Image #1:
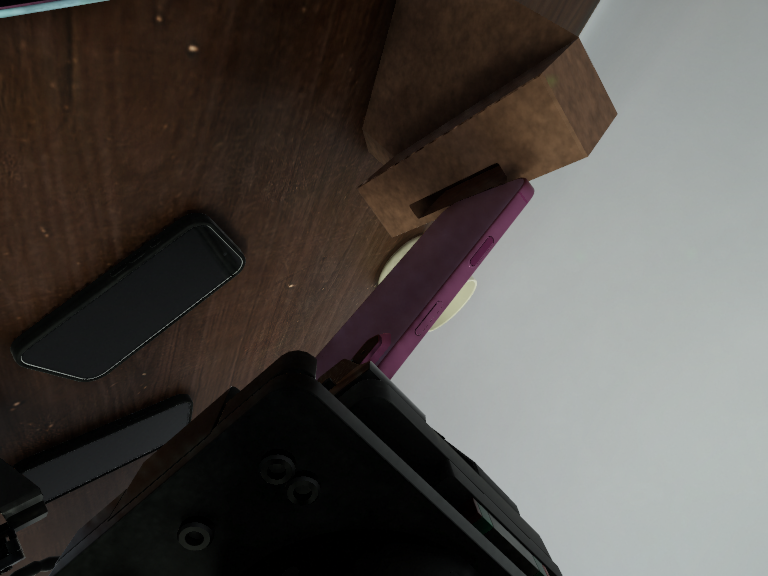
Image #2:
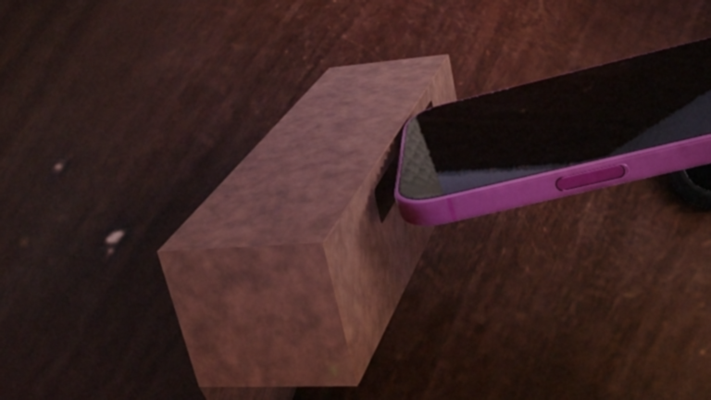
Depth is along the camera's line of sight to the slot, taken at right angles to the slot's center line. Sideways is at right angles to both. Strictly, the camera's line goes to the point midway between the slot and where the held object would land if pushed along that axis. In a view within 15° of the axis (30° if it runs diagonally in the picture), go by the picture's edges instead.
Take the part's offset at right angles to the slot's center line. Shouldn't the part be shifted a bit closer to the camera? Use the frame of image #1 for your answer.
No
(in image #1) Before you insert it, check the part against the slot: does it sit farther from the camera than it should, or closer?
Closer
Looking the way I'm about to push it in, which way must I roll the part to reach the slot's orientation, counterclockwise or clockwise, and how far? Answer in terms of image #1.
Clockwise, 2°.
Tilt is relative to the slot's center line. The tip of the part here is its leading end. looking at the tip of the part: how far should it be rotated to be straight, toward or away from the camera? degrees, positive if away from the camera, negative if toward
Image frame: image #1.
+12°
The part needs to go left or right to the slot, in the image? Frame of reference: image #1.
Left
